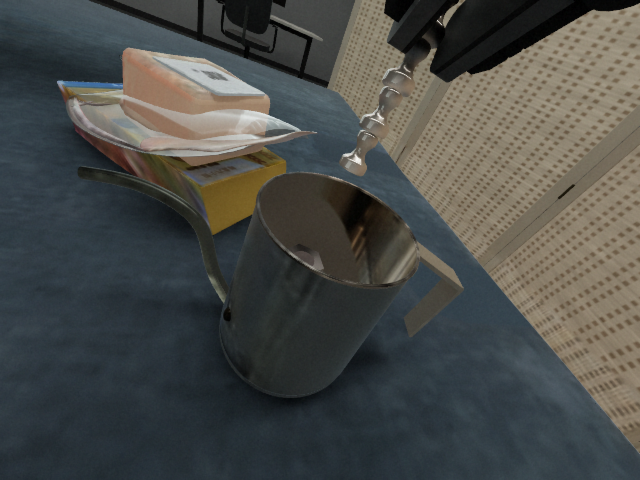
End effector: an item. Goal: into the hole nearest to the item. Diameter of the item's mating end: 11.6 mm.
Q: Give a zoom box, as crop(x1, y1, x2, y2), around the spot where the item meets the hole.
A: crop(210, 20, 490, 300)
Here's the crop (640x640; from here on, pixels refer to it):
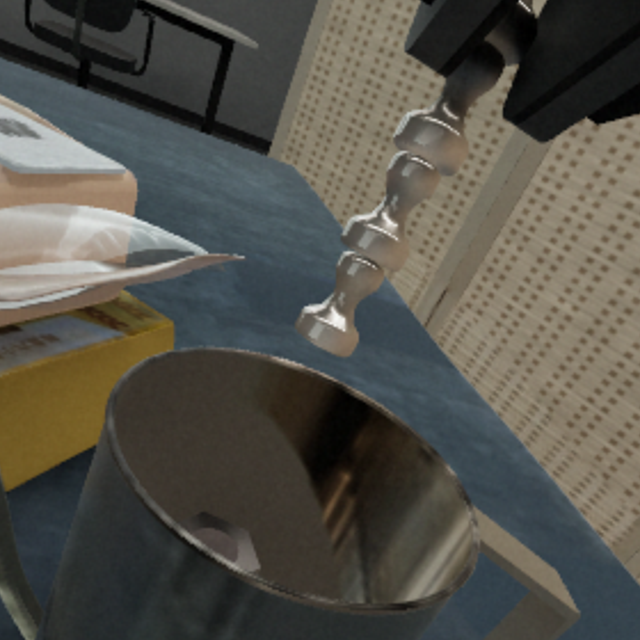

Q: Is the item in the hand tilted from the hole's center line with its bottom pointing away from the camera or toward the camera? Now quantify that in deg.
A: 13.2° toward

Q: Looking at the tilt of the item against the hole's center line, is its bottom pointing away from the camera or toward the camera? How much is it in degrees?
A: 13.2° toward

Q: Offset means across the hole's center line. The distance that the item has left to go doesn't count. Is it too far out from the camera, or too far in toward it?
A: Too far out from the camera, 2 mm.

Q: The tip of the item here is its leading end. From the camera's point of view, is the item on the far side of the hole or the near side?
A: The far side

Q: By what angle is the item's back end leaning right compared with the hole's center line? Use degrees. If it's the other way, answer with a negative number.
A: 4.7

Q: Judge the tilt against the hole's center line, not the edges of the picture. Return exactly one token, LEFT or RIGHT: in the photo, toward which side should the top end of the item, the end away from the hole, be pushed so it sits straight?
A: LEFT

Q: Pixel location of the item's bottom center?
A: (320, 343)

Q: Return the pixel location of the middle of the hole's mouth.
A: (213, 546)

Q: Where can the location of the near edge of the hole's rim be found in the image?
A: (206, 564)

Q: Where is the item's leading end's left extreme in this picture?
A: (292, 327)

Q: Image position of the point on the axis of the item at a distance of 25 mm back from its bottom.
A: (397, 204)

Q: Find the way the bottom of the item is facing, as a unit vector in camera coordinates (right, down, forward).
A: [-0.45, 0.79, 0.41]

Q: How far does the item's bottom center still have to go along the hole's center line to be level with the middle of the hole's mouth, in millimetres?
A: 55 mm

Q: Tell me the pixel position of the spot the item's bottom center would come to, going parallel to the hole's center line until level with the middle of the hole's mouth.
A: (227, 548)

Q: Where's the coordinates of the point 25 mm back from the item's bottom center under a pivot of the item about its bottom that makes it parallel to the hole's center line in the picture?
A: (386, 199)

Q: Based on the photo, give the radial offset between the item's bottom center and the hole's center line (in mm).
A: 3
